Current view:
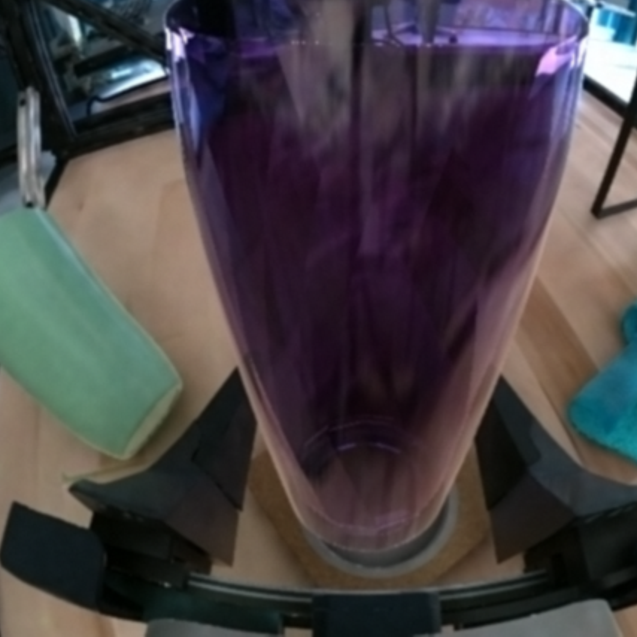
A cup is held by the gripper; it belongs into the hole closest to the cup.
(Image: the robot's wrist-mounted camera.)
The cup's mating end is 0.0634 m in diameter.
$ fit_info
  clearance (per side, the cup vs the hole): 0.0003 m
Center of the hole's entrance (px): (378, 501)
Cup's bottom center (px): (366, 485)
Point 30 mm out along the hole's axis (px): (381, 494)
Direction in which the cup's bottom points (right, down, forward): [-0.02, 0.92, 0.40]
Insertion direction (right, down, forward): [-0.03, 0.66, 0.75]
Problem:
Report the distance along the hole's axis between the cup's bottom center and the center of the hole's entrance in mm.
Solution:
Can't tell exactly when looking along the axis: about 2 to 22 mm. A look from the side would help.
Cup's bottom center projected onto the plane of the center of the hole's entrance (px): (366, 491)
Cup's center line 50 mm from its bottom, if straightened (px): (369, 463)
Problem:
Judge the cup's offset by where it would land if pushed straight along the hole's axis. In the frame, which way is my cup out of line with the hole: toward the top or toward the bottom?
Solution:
top
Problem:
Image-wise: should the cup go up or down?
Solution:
Down
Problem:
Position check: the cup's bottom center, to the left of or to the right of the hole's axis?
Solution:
Left
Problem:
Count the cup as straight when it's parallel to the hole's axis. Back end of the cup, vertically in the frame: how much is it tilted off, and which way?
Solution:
25°, up
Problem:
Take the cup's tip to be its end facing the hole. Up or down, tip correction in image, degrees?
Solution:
Up 25°
